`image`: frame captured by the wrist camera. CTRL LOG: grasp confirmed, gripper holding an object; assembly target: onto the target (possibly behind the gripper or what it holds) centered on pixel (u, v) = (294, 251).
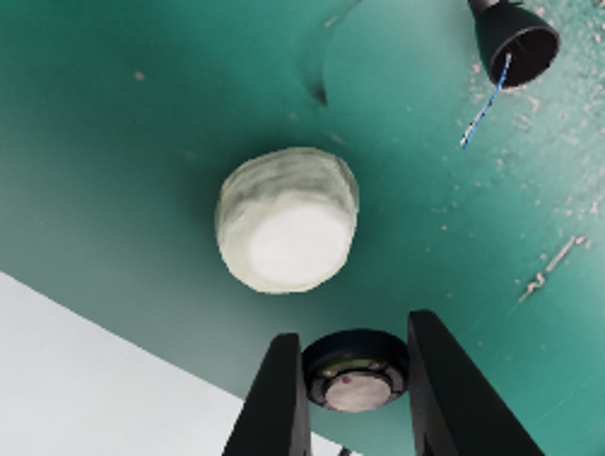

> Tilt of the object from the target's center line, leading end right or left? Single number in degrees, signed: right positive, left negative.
9.5
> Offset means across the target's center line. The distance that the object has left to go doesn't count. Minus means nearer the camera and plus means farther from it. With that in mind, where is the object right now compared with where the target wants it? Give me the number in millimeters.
-3.9 mm
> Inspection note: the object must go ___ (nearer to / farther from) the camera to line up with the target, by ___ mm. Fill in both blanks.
Farther from, 3.9 mm
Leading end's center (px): [355, 364]
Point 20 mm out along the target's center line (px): [318, 339]
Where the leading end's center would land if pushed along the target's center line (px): [312, 228]
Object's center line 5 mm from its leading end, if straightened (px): [364, 393]
